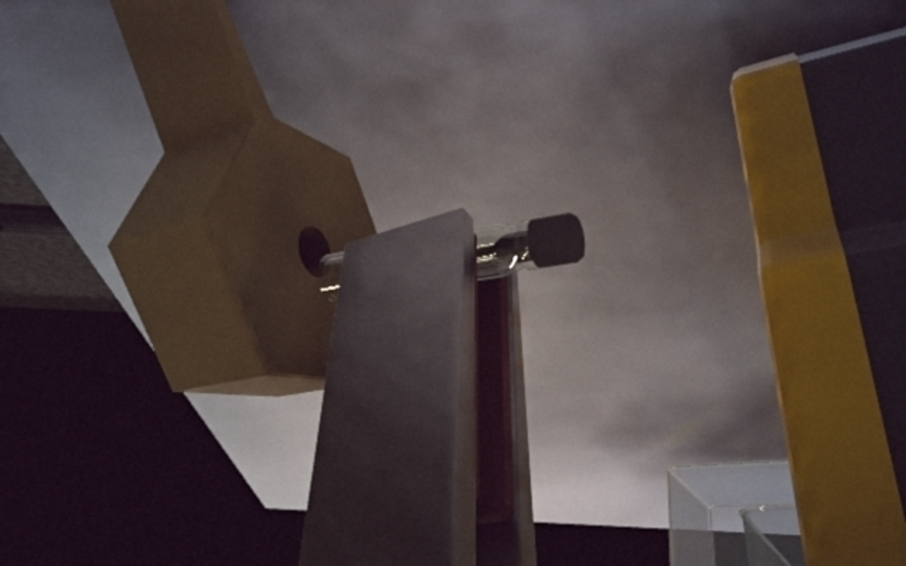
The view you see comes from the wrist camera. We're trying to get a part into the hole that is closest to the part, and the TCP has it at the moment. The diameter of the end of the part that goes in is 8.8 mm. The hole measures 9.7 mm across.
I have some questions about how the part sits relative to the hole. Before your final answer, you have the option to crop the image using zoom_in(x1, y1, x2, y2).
zoom_in(230, 200, 430, 400)
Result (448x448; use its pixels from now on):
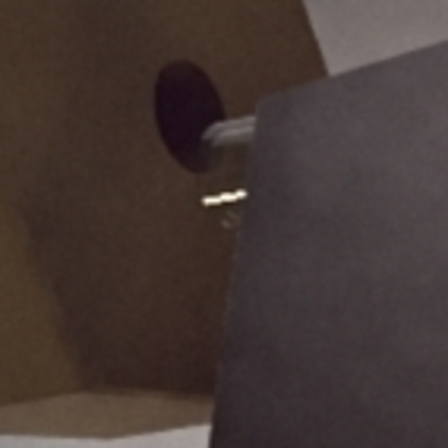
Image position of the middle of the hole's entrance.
[191, 116]
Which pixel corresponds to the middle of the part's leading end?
[224, 176]
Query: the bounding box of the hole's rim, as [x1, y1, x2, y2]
[153, 59, 227, 174]
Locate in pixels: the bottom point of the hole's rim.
[206, 173]
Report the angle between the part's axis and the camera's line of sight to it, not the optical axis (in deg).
53
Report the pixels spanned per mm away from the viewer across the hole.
7.1
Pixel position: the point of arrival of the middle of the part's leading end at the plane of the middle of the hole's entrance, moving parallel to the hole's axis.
[203, 181]
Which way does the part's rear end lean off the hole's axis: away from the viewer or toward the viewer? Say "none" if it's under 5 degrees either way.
none
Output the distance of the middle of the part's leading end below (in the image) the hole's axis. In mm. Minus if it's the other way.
5.4
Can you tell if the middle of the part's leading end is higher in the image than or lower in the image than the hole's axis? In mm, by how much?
5.4 mm lower
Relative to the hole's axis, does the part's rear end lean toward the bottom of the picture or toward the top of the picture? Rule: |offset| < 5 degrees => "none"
none
